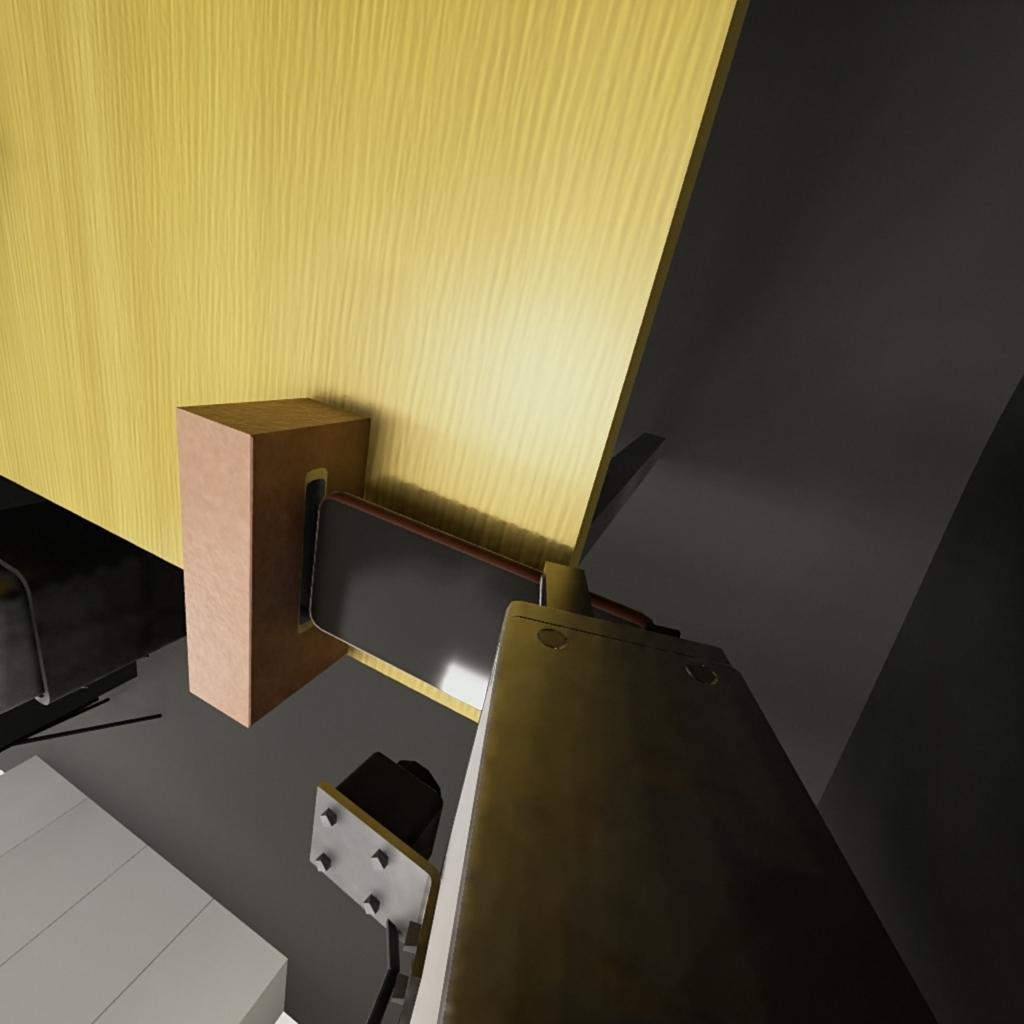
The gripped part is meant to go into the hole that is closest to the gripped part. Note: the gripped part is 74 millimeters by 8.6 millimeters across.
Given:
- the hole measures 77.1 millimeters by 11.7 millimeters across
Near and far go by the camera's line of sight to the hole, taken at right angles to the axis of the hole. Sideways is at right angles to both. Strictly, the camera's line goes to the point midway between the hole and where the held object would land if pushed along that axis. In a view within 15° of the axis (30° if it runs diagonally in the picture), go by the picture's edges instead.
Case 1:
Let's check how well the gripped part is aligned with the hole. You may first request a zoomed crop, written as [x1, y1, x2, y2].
[210, 390, 500, 680]
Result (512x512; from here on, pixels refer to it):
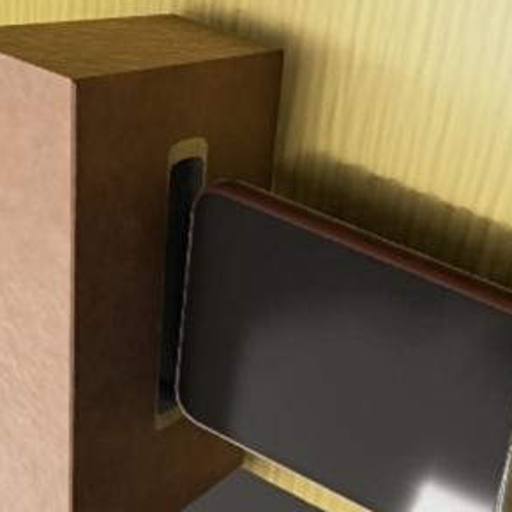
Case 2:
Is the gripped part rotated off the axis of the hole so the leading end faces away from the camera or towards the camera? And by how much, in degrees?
Towards, 2°
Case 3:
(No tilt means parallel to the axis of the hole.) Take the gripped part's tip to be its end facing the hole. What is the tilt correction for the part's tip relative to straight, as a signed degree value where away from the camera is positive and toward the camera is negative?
+2°
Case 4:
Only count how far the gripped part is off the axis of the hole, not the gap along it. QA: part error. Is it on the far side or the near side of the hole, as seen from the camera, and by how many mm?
Far side, 3 mm
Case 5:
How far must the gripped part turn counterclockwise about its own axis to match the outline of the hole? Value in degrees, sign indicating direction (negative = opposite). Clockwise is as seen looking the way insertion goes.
1
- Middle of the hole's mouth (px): (180, 291)
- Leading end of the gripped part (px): (191, 295)
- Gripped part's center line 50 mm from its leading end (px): (345, 366)
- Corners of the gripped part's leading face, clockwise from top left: (190, 188), (212, 181), (191, 389), (171, 401)
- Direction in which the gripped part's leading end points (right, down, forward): [-0.90, -0.34, 0.27]
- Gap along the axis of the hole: 2 mm
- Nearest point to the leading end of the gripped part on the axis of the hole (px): (185, 293)
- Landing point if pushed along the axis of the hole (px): (185, 293)
